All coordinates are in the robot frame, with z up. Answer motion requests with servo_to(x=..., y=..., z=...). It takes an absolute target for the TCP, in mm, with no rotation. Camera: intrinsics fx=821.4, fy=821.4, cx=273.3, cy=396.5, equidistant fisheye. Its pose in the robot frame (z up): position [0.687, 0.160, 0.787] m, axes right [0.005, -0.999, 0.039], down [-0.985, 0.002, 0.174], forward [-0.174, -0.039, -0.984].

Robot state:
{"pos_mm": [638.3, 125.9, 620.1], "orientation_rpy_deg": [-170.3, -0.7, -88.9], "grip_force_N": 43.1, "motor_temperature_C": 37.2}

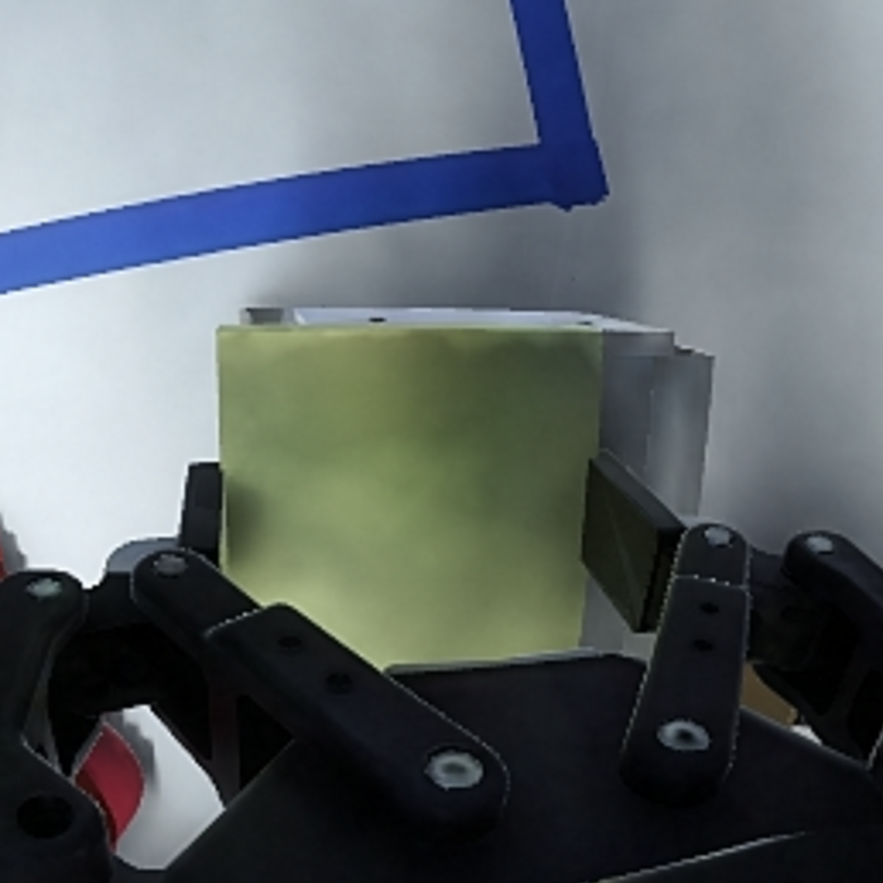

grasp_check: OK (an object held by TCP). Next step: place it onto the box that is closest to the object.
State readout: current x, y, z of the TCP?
[638.3, 125.9, 620.1]

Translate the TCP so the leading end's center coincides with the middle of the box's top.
servo_to(x=615.7, y=105.1, z=615.6)
